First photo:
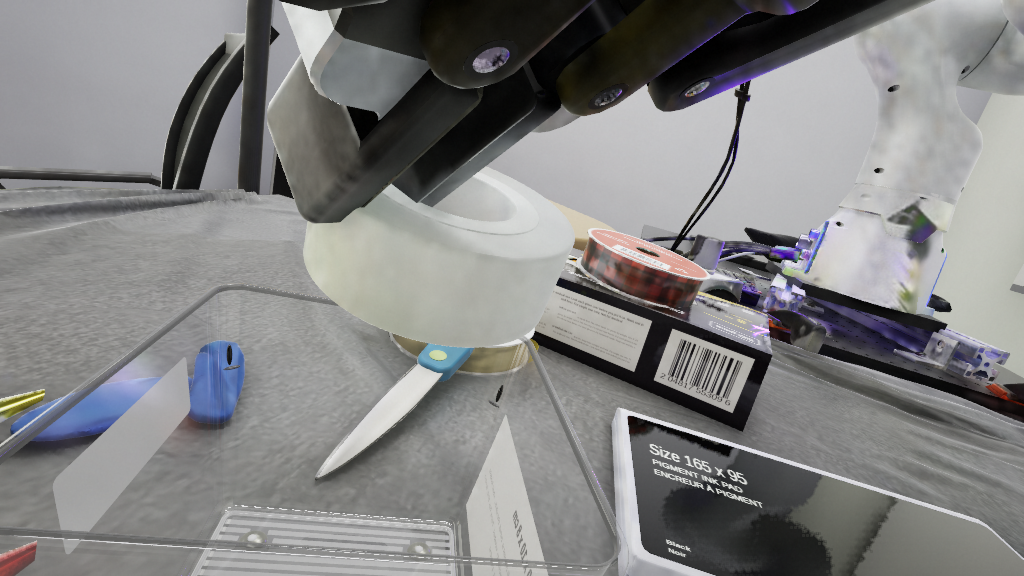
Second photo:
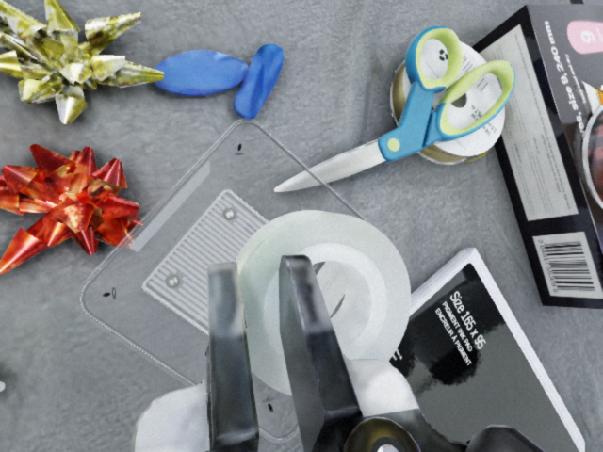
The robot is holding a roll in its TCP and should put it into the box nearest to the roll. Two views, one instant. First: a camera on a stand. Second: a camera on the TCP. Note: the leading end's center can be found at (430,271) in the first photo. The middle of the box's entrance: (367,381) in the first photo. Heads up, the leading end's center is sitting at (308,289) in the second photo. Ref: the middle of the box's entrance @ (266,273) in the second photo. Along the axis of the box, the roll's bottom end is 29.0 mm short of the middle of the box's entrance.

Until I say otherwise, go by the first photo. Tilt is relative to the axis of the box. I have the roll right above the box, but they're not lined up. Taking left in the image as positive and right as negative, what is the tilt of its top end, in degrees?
-3°
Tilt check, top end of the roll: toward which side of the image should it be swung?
Left
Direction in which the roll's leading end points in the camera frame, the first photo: [-0.33, 0.83, 0.46]
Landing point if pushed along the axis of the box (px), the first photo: (406,385)
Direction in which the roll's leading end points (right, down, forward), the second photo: [-0.25, -0.09, 0.96]
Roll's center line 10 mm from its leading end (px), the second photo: (317,298)
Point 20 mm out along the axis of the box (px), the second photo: (279,273)
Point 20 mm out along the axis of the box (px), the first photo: (382,302)
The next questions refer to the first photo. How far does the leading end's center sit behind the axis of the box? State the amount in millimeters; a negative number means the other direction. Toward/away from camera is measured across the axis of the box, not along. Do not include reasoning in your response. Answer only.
0.6
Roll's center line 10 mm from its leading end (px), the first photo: (442,231)
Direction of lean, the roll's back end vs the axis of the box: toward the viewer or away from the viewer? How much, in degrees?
13 degrees toward
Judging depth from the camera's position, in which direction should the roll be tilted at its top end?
Away from the camera's position
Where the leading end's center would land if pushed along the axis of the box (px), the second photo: (283,285)
